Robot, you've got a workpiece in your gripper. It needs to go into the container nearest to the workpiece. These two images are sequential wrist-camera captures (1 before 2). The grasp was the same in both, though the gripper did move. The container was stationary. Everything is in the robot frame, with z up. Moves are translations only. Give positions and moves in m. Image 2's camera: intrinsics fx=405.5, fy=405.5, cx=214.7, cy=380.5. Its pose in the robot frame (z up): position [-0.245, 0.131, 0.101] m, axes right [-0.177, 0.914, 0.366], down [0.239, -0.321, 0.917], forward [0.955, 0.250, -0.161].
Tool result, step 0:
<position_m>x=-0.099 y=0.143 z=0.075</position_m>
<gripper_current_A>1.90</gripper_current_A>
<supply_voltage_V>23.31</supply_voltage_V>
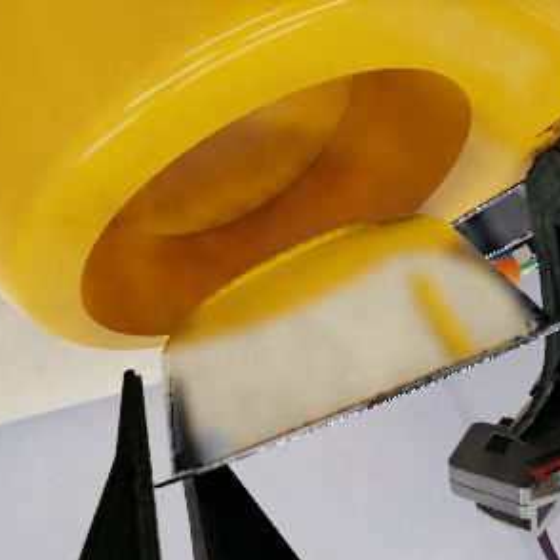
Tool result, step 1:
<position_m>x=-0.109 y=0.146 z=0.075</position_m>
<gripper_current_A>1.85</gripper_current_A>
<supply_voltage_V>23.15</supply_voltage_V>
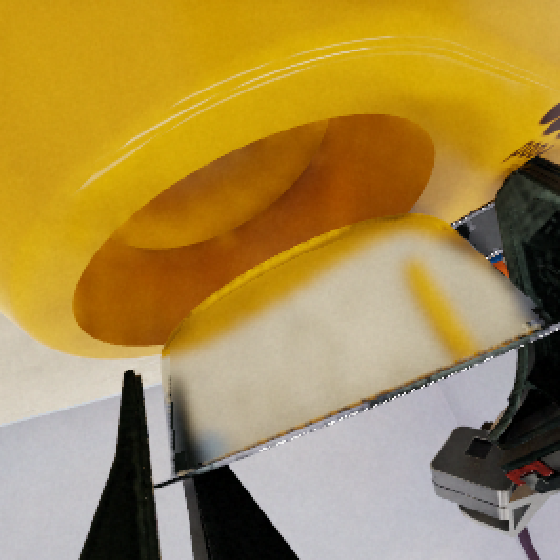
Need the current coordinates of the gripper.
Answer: x=-0.109 y=0.146 z=0.075
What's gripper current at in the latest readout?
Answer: 1.85 A
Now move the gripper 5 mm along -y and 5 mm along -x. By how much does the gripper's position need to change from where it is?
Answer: x=-0.005 y=-0.005 z=0.000
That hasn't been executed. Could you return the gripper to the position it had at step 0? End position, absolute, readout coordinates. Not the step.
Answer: x=-0.099 y=0.143 z=0.075
